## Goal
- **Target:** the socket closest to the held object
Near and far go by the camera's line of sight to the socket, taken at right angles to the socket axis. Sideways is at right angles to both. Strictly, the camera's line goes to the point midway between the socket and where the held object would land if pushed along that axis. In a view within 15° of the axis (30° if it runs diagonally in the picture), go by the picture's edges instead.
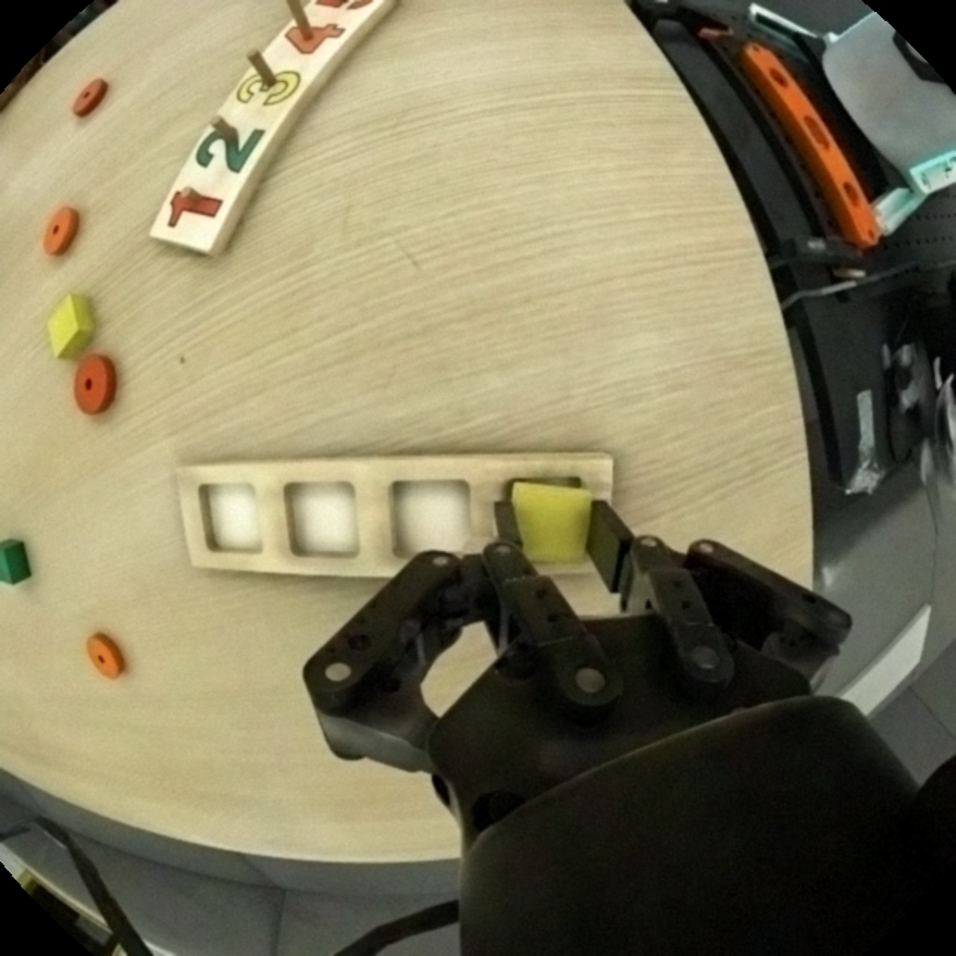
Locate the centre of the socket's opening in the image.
(546, 518)
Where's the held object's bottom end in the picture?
(546, 519)
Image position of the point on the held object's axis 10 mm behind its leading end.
(551, 527)
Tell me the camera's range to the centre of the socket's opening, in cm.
18.6 cm
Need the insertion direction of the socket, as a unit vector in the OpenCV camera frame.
[0.00, -0.17, 0.98]
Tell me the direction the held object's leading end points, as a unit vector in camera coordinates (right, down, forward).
[-0.05, -0.22, 0.97]
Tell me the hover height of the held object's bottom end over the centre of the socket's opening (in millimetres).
9 mm
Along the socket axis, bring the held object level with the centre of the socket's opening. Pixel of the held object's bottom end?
(542, 514)
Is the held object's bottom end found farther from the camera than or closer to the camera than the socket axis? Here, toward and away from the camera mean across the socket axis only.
Closer
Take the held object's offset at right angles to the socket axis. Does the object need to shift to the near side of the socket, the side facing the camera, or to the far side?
far
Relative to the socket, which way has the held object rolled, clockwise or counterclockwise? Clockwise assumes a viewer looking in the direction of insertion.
Clockwise
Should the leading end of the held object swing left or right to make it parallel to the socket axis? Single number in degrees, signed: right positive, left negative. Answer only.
1
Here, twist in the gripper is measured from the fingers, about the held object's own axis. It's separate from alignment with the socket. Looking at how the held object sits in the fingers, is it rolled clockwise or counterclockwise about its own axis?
Clockwise
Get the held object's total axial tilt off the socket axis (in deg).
4 deg
